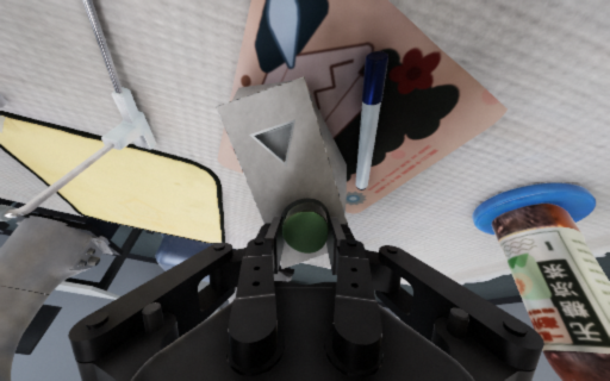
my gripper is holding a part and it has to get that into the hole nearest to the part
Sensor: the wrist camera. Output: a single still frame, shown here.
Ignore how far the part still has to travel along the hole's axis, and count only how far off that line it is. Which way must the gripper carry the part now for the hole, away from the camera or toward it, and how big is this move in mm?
Away from the camera, 1.6 mm.
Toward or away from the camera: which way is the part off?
Toward the camera
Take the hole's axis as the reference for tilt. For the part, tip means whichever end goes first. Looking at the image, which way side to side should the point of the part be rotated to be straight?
Left
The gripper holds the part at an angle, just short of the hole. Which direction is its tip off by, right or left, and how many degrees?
Right, 5.7 degrees
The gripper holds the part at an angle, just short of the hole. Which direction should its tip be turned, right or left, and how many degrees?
Left, 5.7 degrees
